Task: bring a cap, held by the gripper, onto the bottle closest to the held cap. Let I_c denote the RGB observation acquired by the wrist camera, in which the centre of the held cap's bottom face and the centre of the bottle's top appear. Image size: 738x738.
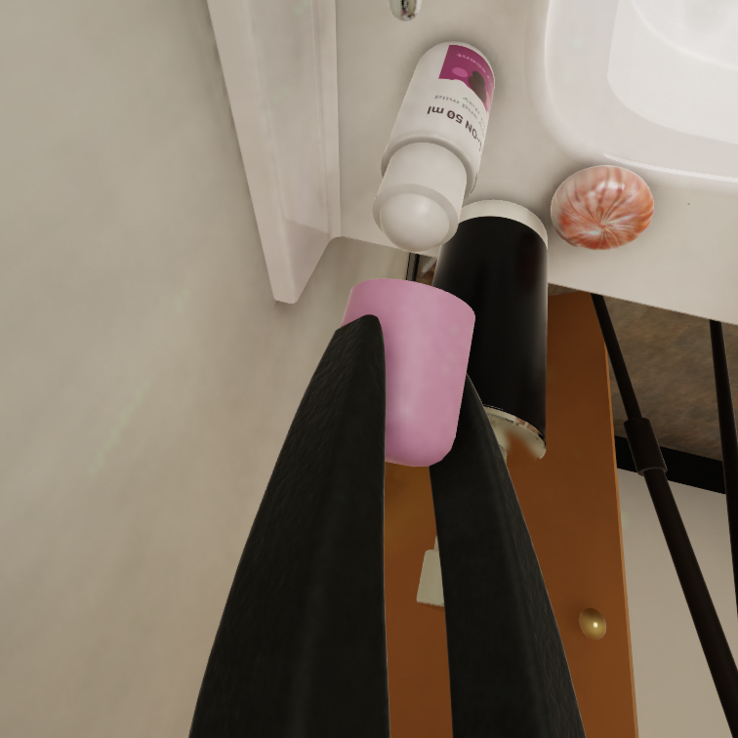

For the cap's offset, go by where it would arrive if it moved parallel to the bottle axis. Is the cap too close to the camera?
Yes.
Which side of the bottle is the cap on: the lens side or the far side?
the lens side
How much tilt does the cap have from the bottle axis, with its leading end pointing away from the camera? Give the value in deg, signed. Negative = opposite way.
-14
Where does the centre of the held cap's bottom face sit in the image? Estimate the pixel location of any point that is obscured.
[412, 306]
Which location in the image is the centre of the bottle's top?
[408, 241]
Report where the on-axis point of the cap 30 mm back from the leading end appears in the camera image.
[388, 411]
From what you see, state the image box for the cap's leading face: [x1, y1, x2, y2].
[350, 277, 475, 330]
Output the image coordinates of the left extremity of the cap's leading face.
[350, 291]
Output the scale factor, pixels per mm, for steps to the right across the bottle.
3.0
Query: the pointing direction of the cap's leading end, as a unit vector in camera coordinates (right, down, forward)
[0.21, -0.88, 0.43]
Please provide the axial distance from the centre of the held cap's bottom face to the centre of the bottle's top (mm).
27 mm
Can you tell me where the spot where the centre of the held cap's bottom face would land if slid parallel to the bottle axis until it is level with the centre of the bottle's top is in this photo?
[428, 241]
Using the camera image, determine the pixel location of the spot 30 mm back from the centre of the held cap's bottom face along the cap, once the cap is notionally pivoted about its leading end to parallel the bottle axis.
[388, 403]
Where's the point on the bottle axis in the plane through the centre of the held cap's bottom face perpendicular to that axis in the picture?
[389, 306]
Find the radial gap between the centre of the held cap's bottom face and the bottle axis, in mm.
7 mm
